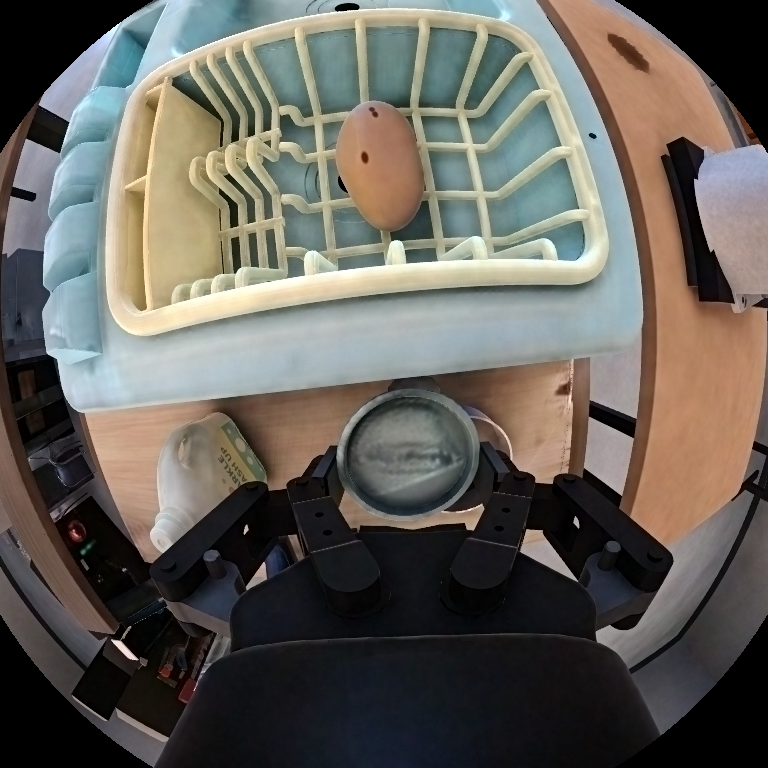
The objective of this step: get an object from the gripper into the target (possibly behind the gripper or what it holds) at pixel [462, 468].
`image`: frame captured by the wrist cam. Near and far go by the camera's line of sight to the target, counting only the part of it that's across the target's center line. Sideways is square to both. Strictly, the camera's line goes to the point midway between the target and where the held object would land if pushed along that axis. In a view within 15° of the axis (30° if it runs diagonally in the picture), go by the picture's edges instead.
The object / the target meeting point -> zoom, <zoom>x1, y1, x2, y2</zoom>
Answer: <zoom>240, 250, 580, 590</zoom>
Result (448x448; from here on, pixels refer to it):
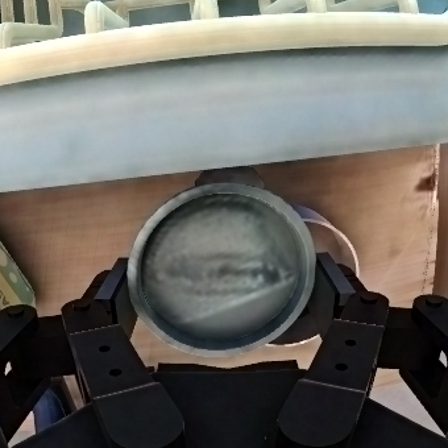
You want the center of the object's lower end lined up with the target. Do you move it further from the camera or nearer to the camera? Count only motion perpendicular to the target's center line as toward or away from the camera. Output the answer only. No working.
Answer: further
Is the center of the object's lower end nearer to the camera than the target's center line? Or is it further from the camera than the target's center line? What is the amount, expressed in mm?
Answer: 31.7 mm nearer
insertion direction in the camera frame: [-0.04, -0.19, 0.98]
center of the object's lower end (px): [221, 268]
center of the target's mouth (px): [293, 287]
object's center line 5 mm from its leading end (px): [223, 274]
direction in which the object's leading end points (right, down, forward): [-0.05, -0.18, 0.98]
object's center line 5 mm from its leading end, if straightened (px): [223, 274]
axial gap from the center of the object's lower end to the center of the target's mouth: 18.5 mm
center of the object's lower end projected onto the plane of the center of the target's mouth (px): [216, 250]
